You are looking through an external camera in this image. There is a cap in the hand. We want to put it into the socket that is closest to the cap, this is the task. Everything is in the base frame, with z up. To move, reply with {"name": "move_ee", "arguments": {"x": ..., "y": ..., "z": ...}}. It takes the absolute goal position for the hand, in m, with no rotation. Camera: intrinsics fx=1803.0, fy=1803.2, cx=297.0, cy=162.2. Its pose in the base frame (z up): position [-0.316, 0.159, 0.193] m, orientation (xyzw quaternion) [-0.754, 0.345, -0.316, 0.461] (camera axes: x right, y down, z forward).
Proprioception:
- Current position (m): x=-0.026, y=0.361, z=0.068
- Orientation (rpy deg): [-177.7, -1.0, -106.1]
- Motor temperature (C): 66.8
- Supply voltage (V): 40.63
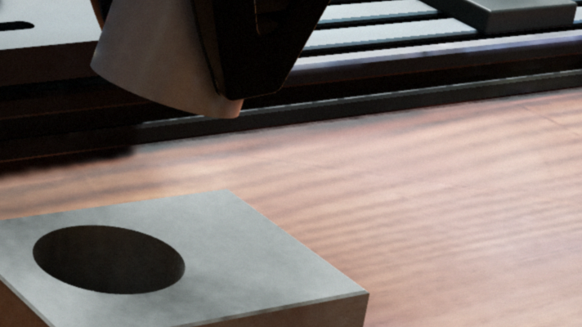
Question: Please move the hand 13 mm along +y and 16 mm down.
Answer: {"name": "move_ee", "arguments": {"x": -0.026, "y": 0.374, "z": 0.052}}
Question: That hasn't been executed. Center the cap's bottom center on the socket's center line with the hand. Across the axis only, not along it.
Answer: {"name": "move_ee", "arguments": {"x": -0.029, "y": 0.367, "z": 0.068}}
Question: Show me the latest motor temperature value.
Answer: 66.8 C
